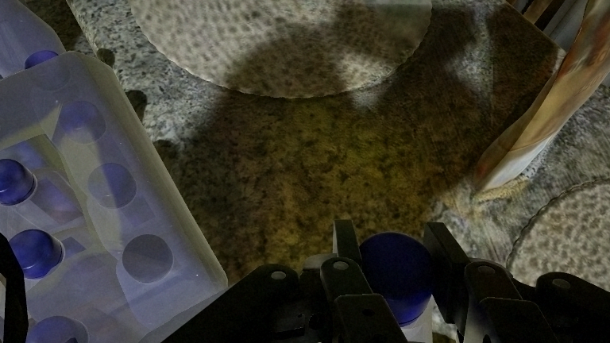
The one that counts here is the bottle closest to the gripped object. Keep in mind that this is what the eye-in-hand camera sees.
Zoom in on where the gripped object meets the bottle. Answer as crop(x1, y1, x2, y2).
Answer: crop(310, 193, 460, 343)
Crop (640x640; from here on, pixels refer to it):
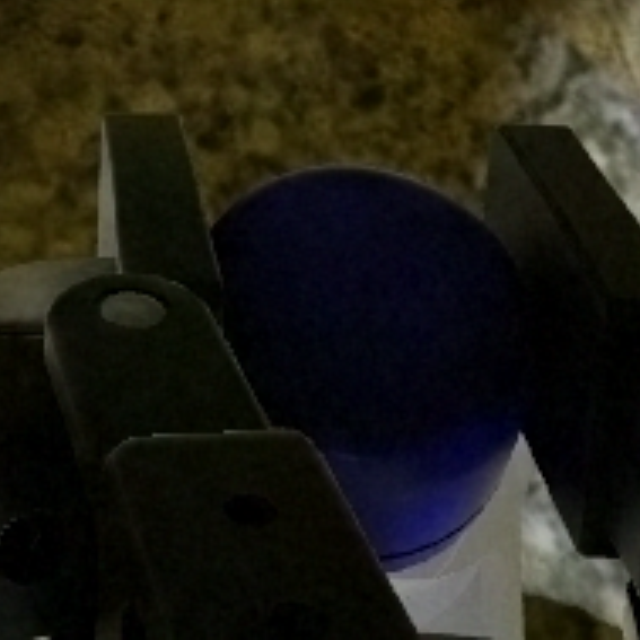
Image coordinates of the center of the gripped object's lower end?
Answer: (332, 409)
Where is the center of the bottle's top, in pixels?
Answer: (395, 432)
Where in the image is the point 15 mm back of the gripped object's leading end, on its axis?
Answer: (357, 330)
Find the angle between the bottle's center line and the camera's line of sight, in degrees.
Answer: 21.6
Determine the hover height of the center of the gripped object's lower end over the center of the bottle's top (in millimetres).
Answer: 5
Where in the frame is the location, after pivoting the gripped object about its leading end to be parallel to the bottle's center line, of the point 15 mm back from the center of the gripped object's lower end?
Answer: (380, 369)
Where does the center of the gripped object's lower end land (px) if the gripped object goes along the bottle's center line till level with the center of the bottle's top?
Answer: (318, 421)
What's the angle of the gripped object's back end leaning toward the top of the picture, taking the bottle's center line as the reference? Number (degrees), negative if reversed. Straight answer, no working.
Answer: 13.1
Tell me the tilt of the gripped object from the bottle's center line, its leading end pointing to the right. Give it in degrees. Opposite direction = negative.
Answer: 5.9
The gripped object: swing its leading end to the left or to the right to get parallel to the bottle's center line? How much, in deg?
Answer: 5.9° left
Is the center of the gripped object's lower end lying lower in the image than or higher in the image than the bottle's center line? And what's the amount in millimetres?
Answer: 1 mm higher
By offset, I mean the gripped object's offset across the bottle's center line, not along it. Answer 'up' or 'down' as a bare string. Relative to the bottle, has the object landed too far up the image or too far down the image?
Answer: up
